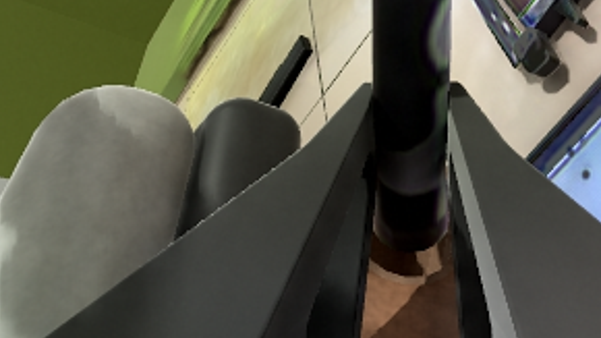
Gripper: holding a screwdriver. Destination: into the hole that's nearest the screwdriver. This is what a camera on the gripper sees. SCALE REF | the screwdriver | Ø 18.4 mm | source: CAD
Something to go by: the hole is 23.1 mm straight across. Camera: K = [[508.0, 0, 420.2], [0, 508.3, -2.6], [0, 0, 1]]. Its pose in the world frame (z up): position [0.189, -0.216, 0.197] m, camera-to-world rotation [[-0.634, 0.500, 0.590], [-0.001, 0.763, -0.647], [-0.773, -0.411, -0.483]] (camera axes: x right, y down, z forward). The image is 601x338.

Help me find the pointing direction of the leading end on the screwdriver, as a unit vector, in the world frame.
[0.71, 0.42, -0.57]
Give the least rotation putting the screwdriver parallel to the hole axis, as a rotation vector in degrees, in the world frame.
[8, -8, 4]
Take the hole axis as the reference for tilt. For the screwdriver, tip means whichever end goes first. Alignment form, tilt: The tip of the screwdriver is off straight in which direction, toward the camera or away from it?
The tip is off straight by 9.3° away from the camera.
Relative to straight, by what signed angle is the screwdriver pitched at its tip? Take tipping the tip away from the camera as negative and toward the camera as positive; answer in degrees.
-9.3°
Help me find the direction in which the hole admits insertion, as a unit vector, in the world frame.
[0.75, 0.54, -0.39]
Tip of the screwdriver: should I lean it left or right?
Left.
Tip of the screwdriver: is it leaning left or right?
Right.
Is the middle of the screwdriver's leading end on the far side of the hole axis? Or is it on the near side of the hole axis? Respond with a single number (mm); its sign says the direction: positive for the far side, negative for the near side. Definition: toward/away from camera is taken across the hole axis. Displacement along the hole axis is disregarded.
-3.8
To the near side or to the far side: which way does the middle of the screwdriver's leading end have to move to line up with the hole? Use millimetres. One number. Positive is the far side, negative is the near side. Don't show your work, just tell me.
3.8
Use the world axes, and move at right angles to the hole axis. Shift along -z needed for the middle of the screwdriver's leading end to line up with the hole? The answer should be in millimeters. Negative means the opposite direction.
1.5
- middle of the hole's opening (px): (406, 239)
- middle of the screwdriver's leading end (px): (410, 223)
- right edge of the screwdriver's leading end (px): (448, 228)
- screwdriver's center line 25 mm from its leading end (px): (410, 143)
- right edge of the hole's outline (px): (452, 250)
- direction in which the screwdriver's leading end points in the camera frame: [-0.01, 0.91, 0.42]
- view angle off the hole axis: 48.3 degrees
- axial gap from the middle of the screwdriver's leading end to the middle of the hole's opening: 8.2 mm
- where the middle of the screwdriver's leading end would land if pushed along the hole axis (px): (405, 250)
